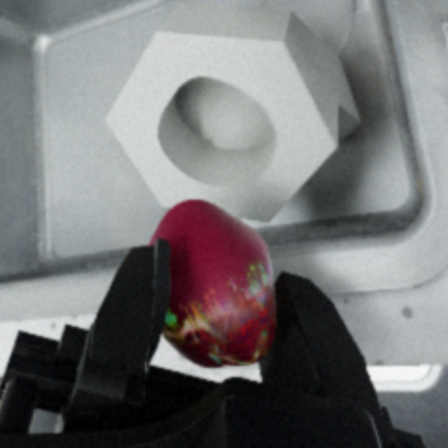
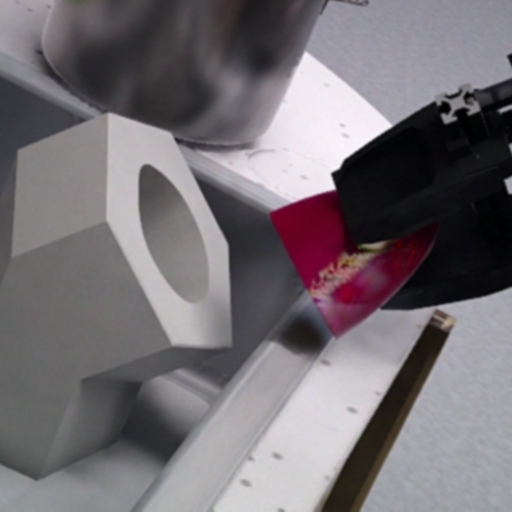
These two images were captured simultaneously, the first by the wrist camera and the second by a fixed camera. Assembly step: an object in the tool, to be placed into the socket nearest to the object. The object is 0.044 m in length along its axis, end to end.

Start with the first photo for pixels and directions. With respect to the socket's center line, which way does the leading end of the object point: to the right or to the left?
left
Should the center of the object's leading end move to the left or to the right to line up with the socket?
left
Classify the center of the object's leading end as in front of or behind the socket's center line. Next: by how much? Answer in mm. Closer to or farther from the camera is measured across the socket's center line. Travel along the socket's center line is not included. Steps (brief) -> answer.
The first photo: leading end at [205, 257], socket at [216, 134]
The second photo: leading end at [303, 276], socket at [173, 233]
Let g be the gap along the axis, d the offset away from the first photo's camera, and s the offset to the right in the first photo
s ≈ 9.7 mm
In the first photo it looks 38.7 mm out along the axis: 0.54 g + 0.84 d - 0.04 s = 38.7
In the second photo it looks 31.3 mm out along the axis: 0.92 g - 0.18 d + 0.34 s = 31.3
Solving: g = 35.1 mm, d = 24.0 mm
Answer: behind, 24.0 mm
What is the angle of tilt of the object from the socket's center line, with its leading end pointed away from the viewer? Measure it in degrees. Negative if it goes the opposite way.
15
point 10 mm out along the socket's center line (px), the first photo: [210, 148]
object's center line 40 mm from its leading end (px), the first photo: [216, 342]
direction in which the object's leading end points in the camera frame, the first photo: [-0.04, -0.31, 0.95]
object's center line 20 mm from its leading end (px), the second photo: [362, 245]
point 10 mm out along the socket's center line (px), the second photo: [201, 222]
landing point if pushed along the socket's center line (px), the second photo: [200, 314]
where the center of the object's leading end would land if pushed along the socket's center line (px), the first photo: [224, 194]
